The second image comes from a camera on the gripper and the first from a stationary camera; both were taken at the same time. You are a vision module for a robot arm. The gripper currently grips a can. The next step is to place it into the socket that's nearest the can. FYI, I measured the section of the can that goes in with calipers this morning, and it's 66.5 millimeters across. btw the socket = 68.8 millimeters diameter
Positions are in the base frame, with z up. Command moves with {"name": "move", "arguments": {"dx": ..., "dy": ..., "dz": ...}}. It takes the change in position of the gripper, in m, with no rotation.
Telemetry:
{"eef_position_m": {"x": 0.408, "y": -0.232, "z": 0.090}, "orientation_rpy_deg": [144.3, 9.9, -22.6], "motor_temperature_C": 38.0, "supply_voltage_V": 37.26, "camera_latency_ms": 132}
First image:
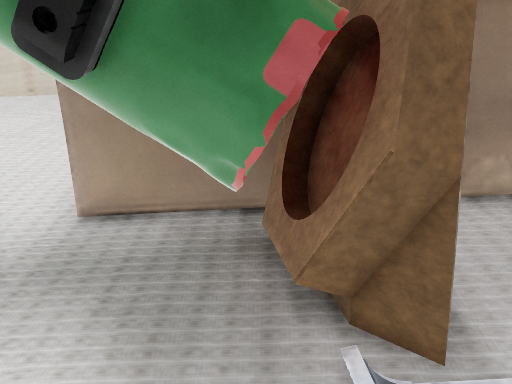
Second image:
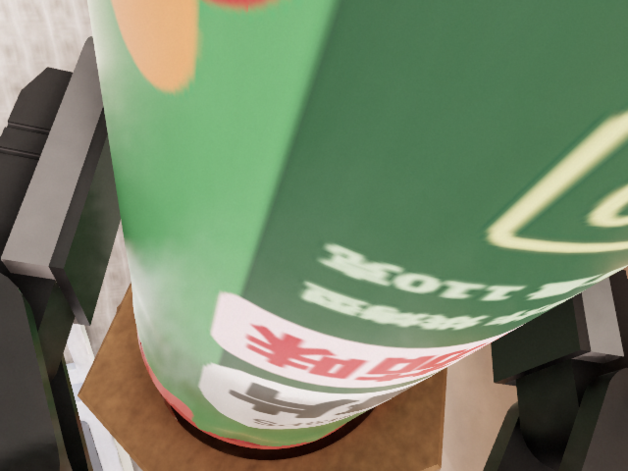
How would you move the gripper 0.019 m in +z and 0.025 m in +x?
{"name": "move", "arguments": {"dx": 0.025, "dy": 0.000, "dz": 0.019}}
